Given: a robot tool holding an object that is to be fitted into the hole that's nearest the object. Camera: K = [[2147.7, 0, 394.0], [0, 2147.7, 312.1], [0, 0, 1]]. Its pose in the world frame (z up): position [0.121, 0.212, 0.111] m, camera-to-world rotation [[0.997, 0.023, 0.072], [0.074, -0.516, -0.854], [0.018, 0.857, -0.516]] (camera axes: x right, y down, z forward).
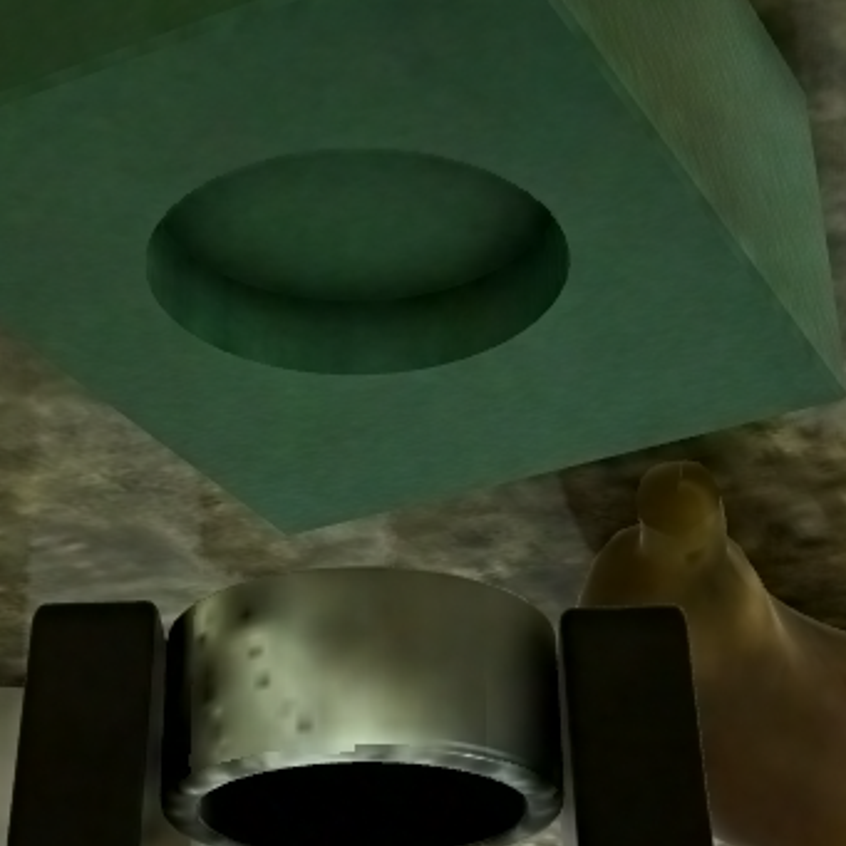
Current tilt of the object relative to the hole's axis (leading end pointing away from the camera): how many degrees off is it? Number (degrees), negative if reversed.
-1
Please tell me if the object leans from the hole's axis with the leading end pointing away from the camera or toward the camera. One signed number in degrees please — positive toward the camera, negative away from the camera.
+1
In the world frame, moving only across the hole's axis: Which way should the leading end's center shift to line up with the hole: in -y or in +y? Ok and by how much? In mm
-y, 4.5 mm
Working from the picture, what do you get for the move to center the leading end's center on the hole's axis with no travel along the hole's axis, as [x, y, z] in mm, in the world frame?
[0.3, -4.5, 0.0]
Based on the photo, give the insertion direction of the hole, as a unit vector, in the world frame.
[0.00, 0.00, -1.00]
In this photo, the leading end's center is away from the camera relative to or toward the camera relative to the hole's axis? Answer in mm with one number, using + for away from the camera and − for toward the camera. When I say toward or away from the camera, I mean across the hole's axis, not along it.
-4.5
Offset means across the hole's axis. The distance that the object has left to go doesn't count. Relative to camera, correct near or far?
Far
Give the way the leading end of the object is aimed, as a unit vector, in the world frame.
[0.00, 0.02, -1.00]
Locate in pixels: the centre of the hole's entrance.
x=357, y=271
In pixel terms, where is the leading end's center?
x=361, y=640
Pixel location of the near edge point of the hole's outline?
x=356, y=147
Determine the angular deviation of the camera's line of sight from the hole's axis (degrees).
58 deg
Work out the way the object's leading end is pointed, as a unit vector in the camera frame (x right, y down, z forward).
[-0.01, -0.87, 0.50]
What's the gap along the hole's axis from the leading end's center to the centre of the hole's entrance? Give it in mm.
29.7 mm
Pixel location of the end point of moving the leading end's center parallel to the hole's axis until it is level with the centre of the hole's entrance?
x=357, y=236
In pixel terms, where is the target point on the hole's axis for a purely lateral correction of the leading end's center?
x=361, y=667
